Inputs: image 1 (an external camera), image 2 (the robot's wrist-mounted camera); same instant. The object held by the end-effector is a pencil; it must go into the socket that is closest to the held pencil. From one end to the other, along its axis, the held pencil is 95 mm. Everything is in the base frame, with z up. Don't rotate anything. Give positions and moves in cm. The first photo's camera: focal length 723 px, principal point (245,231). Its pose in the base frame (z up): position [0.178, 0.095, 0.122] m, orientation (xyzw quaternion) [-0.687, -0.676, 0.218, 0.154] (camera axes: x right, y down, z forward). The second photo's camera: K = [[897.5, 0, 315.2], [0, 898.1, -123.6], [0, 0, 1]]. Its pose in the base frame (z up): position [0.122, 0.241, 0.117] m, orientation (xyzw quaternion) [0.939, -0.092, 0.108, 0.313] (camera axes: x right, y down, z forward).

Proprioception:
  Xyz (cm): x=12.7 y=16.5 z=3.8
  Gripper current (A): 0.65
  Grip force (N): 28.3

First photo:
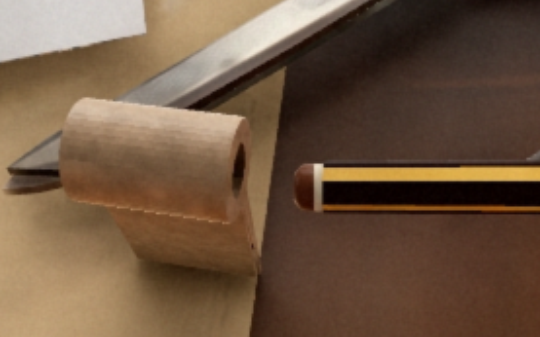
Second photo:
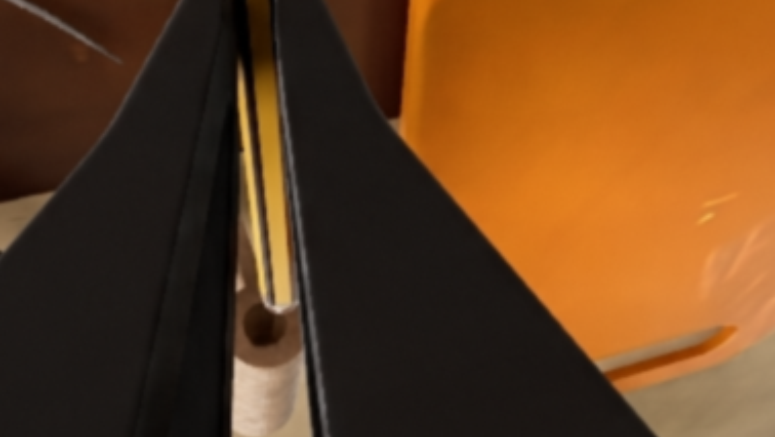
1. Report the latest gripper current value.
0.65 A
